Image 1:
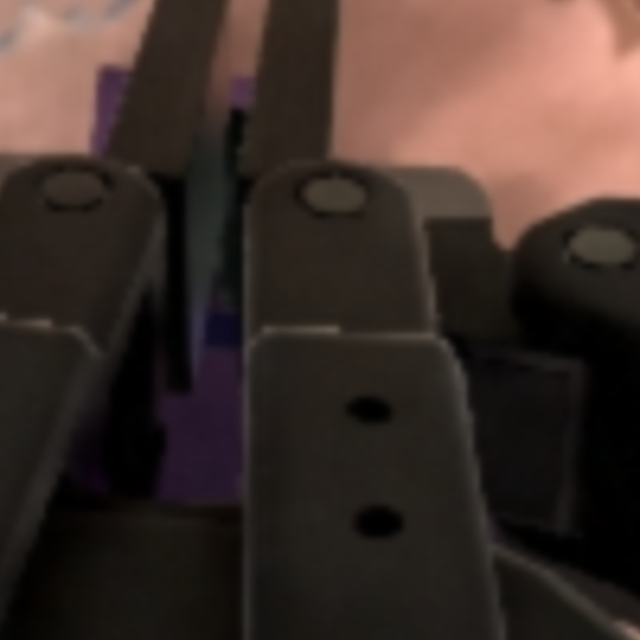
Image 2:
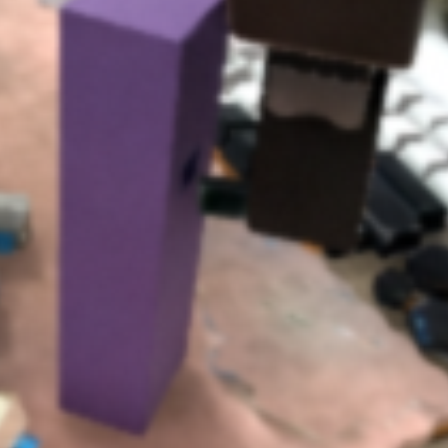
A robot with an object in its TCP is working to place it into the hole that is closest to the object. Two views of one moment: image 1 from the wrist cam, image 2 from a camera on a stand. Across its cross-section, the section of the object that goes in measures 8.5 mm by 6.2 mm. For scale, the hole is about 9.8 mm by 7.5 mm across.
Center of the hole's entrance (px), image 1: (246, 330)
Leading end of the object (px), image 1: (245, 294)
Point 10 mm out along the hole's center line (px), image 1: (254, 244)
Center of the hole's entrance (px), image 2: (190, 169)
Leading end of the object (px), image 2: (195, 191)
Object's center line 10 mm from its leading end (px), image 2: (243, 199)
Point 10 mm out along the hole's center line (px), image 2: (237, 184)
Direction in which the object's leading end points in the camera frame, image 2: [-0.98, -0.17, 0.12]
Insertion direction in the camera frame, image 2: [-0.95, -0.29, 0.08]
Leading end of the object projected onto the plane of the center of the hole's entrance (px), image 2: (188, 189)
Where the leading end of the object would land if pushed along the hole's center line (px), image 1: (244, 307)
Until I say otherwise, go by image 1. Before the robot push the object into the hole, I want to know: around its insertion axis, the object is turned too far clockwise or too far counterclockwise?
Too far clockwise
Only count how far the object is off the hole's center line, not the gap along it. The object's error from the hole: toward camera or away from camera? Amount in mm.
Away from camera, 4.6 mm.
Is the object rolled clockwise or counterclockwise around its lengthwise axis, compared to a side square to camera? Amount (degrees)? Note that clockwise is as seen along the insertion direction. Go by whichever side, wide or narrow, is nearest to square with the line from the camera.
Can't tell exactly from this view: somewhere between 32.0 deg clockwise and 3.0 deg counterclockwise. I'd look again from closer, or from another side.
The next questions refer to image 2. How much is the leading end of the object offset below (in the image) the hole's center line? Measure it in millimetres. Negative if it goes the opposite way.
3.8
